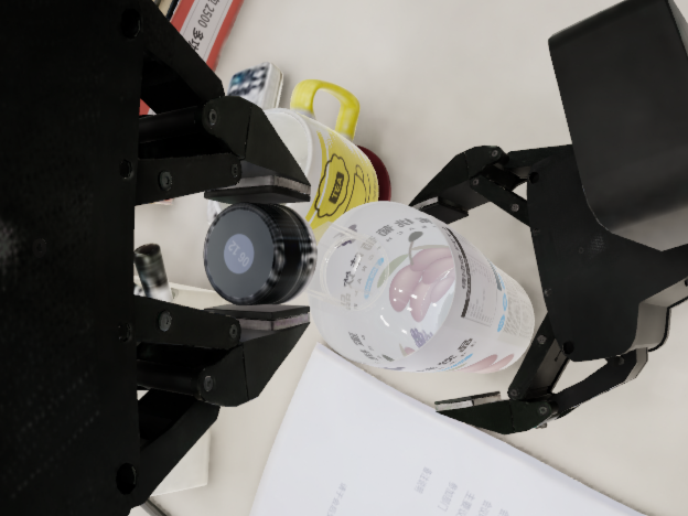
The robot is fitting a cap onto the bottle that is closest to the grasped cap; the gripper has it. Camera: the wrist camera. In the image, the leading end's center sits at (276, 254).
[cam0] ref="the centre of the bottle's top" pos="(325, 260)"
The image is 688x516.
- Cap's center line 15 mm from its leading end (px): (249, 253)
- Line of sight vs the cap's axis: 33.5°
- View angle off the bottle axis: 35.1°
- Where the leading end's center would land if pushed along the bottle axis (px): (291, 259)
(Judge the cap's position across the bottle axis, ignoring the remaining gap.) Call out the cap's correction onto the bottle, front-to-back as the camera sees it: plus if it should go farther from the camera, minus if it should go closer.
-13.5 mm
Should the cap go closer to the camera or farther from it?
Closer
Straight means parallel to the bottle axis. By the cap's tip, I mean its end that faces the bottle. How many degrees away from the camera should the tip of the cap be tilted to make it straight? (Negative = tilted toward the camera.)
-8.1°
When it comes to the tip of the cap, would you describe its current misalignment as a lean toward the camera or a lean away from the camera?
Away
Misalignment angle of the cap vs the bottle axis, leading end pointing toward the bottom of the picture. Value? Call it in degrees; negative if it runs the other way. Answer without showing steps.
-9.8
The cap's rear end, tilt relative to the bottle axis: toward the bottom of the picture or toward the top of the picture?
Down
